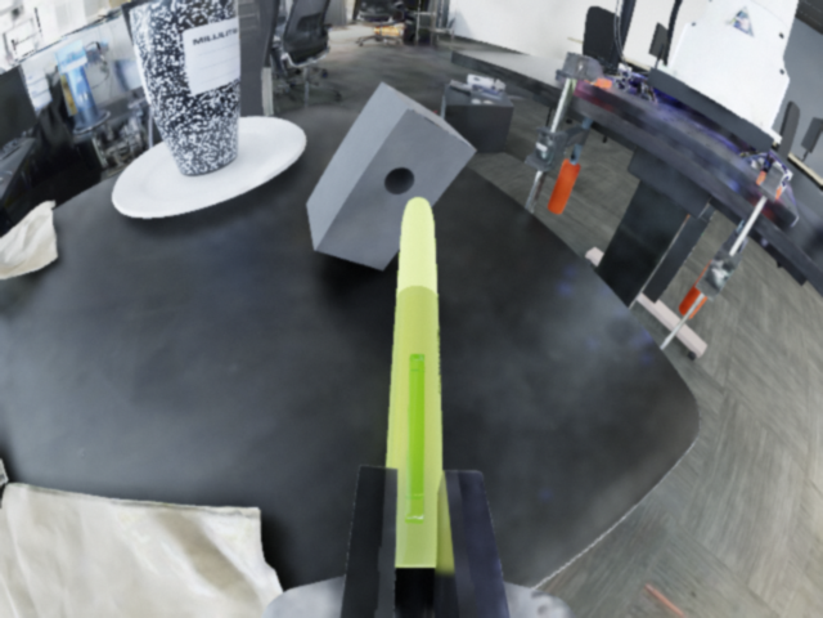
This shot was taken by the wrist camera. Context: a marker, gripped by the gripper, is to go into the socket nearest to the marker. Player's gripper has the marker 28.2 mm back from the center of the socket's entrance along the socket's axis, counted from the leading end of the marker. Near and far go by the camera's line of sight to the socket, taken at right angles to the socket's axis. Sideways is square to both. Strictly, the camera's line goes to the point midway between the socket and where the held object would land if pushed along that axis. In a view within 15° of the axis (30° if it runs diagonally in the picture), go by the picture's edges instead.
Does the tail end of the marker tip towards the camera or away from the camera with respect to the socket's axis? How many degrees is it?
9 degrees towards
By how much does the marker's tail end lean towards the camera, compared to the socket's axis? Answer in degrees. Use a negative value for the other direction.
+9
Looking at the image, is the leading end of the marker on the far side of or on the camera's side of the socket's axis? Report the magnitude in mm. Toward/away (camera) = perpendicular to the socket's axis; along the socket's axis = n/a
4.1 mm to the camera's side
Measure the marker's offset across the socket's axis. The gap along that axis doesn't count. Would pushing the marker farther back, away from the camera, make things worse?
No
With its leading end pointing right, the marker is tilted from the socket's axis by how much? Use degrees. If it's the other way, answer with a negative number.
+17
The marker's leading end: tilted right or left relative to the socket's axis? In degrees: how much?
17 degrees right
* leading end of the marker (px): (418,205)
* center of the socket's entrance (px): (399,181)
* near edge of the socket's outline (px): (392,170)
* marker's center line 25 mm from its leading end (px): (417,244)
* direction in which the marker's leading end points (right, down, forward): [0.02, -0.76, 0.65]
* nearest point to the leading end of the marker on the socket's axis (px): (418,214)
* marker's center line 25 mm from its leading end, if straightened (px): (440,243)
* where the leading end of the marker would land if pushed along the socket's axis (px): (398,173)
